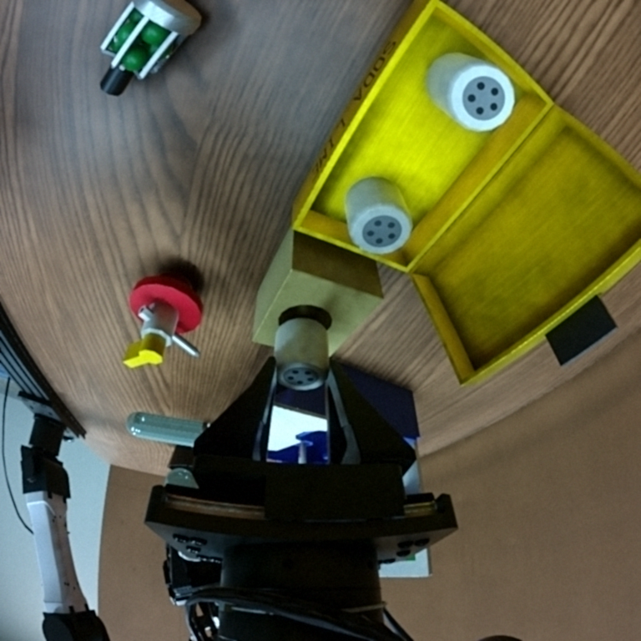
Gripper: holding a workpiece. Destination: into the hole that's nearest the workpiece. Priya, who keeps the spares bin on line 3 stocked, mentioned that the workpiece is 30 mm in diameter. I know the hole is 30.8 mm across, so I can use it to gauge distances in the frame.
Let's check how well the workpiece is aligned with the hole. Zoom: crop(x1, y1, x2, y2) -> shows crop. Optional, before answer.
crop(250, 280, 360, 390)
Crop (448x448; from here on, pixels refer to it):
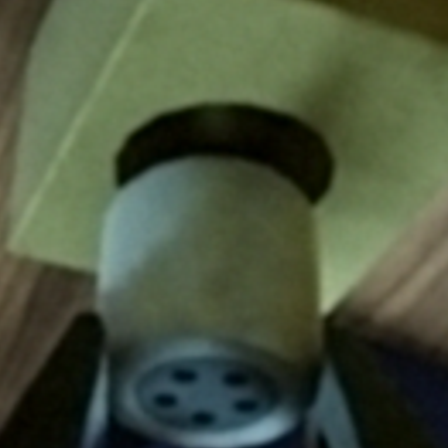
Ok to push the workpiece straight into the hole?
No. Swing the workpiece's tail end 5 degrees away from the viewer, pivoting on its leading end. Move the workpiece 1.7 mm to the right and 7.0 mm toward the viewer. Then slide it straight in.
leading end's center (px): (212, 219)
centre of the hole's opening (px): (224, 173)
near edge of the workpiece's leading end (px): (212, 150)
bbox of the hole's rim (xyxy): [113, 101, 334, 235]
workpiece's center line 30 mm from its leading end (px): (207, 396)
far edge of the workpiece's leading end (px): (212, 281)
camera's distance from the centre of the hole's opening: 18.4 cm
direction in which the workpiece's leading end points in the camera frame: [-0.01, -0.74, 0.67]
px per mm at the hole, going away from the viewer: 4.3
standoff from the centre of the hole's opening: 3.1 mm
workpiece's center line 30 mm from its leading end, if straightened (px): (212, 405)
